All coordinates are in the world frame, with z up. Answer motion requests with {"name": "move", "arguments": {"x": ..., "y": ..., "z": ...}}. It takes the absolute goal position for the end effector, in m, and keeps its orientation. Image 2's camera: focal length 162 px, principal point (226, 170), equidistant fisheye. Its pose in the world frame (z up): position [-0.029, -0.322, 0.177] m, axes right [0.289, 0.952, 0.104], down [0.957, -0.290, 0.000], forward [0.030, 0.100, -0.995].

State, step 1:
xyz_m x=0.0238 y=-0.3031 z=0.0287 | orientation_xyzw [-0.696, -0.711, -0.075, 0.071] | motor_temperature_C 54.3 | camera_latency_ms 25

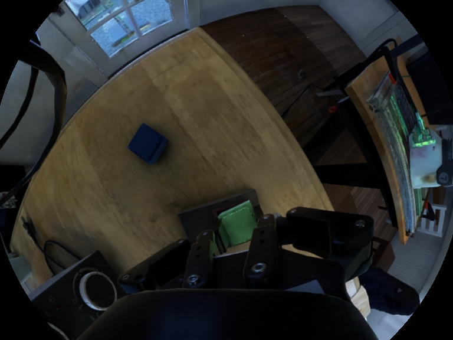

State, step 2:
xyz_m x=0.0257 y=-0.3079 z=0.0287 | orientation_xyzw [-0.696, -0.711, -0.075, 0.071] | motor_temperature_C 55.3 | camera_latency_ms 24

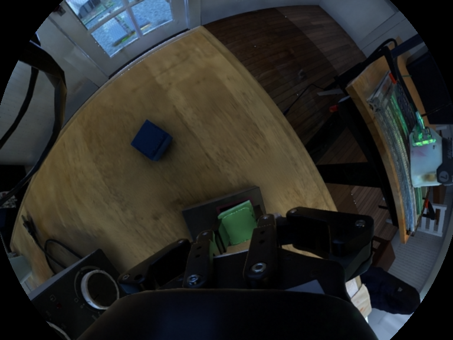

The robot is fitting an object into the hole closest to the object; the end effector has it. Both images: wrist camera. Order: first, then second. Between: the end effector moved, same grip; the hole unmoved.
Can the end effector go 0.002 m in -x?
{"name": "move", "arguments": {"x": 0.0237, "y": -0.3079, "z": 0.0287}}
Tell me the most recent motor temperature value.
55.3 C
